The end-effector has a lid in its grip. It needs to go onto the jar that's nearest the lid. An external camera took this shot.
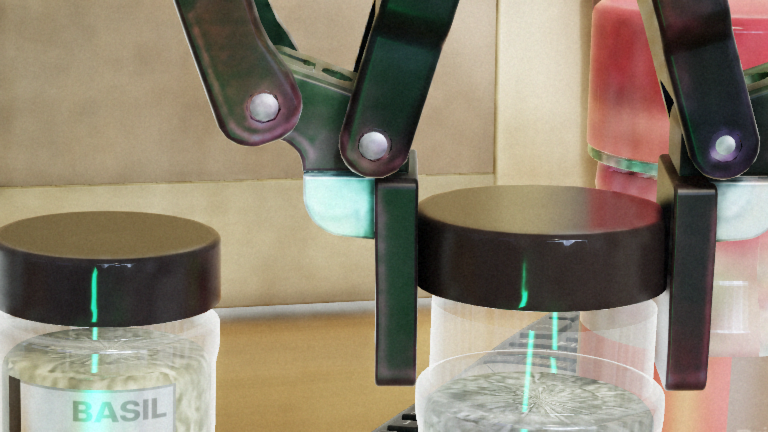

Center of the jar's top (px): (540, 380)
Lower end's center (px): (539, 279)
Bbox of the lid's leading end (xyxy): [412, 251, 668, 312]
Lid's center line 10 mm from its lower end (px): (541, 224)
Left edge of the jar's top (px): (417, 374)
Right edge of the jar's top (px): (664, 387)
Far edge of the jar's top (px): (541, 347)
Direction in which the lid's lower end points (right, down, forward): [-0.01, 0.98, 0.21]
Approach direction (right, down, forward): [-0.03, 0.98, 0.21]
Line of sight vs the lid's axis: 76°
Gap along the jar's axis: 18.9 mm
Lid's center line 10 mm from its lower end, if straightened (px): (542, 224)
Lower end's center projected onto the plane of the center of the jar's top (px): (534, 383)

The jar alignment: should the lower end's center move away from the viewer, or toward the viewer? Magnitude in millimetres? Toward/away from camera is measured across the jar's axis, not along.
Away, 1.9 mm

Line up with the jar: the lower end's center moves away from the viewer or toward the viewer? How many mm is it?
Away, 1.9 mm

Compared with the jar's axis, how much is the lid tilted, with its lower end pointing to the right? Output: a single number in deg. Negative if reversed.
1
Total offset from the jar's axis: 2.1 mm
